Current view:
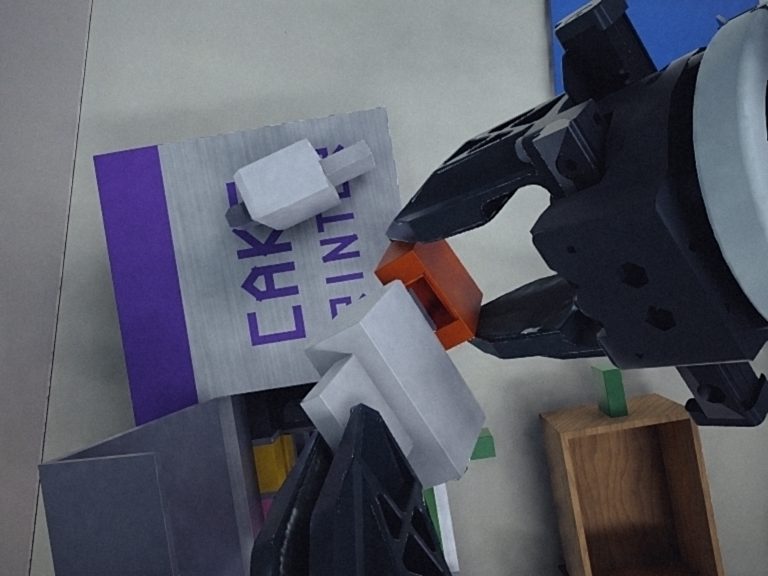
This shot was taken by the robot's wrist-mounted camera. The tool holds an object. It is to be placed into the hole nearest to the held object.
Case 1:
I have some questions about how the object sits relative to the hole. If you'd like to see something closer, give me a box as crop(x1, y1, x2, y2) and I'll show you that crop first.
crop(340, 240, 570, 470)
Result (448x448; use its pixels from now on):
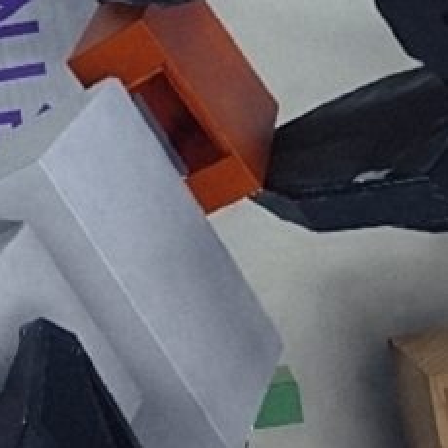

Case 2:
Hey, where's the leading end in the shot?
x=147, y=135

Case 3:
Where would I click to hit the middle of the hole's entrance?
x=164, y=125

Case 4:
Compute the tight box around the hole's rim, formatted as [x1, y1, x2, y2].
[105, 67, 223, 181]

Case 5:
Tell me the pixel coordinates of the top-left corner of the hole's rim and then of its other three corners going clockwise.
x=105, y=98, x=161, y=67, x=223, y=152, x=167, y=181

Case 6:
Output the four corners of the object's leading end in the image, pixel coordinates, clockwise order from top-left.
x=107, y=108, x=142, y=90, x=188, y=161, x=152, y=178

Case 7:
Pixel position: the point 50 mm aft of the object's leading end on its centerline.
x=10, y=318

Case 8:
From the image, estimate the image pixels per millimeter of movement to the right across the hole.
6.8

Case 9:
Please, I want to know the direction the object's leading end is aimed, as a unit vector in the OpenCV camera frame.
[0.35, -0.38, 0.85]

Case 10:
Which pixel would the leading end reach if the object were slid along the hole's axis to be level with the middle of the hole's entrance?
x=152, y=122

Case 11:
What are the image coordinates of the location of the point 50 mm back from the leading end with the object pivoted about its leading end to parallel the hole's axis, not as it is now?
x=64, y=349

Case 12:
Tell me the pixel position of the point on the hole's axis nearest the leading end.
x=159, y=138

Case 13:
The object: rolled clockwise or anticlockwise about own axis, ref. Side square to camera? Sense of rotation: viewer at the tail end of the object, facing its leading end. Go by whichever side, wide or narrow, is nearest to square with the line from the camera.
clockwise

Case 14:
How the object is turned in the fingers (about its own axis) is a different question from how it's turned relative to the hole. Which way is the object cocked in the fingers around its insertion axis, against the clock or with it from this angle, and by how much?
With the clock, 6°

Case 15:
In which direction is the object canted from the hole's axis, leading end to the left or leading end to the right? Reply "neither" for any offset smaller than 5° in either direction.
right

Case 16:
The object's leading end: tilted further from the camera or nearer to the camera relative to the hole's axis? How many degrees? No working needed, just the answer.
further, 1°

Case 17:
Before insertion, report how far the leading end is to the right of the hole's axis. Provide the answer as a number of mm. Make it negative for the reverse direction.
-2
